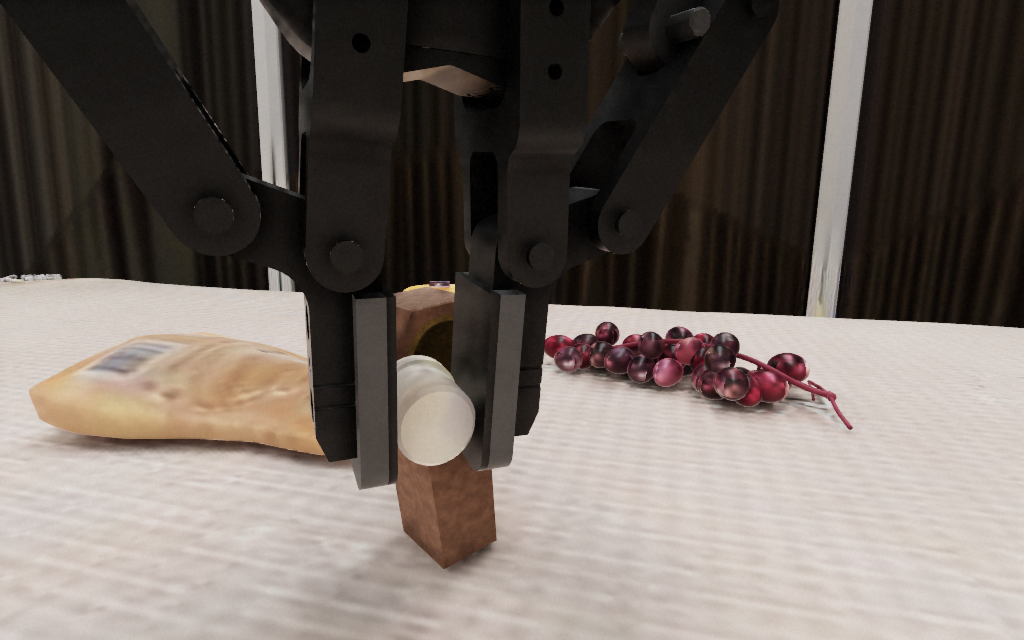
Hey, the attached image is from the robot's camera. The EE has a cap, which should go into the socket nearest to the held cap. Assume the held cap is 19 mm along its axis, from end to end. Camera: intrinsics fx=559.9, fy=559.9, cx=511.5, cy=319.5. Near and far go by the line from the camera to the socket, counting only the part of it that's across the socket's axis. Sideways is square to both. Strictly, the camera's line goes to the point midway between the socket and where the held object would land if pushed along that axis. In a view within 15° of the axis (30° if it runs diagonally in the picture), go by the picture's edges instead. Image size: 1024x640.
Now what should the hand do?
Swing the cap's rear end 11° toward the top of the picture and 11° to the far side, pivoting on its leading end. Move the cap 10.2 mm toward the top of the picture and 16.2 mm to the far side. Then slide it straight in.
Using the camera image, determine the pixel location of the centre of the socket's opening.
(449, 362)
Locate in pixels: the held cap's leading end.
(414, 393)
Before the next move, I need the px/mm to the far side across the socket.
3.1
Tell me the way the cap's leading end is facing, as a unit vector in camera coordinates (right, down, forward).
[-0.39, -0.25, 0.89]
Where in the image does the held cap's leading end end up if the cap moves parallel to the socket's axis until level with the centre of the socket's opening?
(382, 376)
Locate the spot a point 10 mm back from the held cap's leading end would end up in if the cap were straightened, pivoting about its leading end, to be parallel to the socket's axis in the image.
(437, 405)
